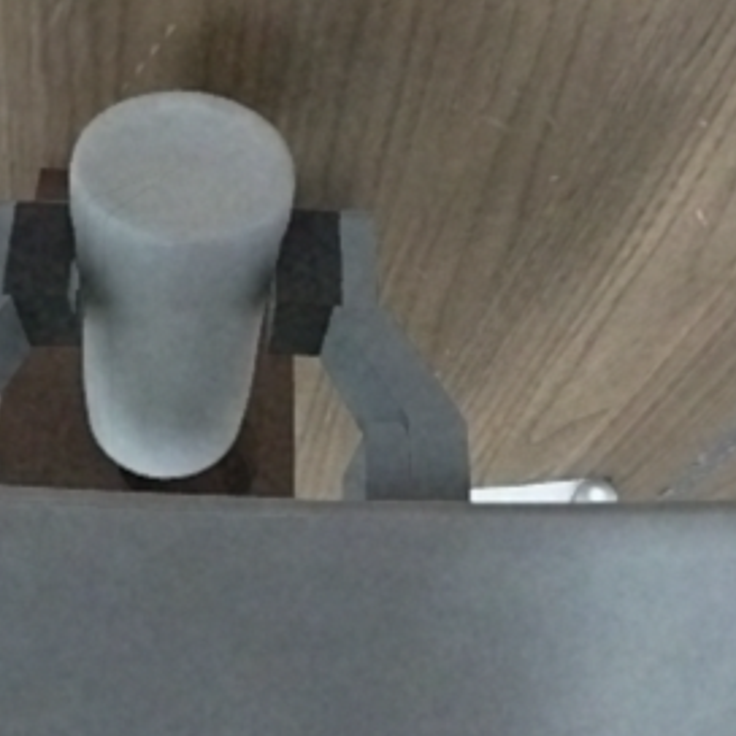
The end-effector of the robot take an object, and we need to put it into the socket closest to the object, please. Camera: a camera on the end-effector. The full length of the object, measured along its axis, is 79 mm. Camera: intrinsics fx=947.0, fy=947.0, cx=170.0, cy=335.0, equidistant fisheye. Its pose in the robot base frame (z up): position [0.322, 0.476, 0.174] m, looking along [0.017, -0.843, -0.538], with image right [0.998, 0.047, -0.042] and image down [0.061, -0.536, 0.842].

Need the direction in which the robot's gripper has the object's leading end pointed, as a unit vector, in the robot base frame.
[0.01, -1.00, -0.03]

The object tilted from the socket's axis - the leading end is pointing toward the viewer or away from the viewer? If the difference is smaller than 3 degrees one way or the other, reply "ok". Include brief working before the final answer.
If it were straight, the object would be seen about 28° from end-on
It's seen about 26° from end-on
Its back end leans 28 - 26 = 2° toward the viewer, so its leading end points away from the viewer
So: ok

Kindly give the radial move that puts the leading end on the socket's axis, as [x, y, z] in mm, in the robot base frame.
[6.0, 0.0, 0.2]

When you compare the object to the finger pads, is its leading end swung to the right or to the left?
Left
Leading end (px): [164, 415]
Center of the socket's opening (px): [188, 451]
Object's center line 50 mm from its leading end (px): [174, 278]
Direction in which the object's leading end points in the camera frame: [-0.04, 0.52, 0.86]
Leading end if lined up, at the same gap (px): [193, 417]
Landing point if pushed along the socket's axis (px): [161, 449]
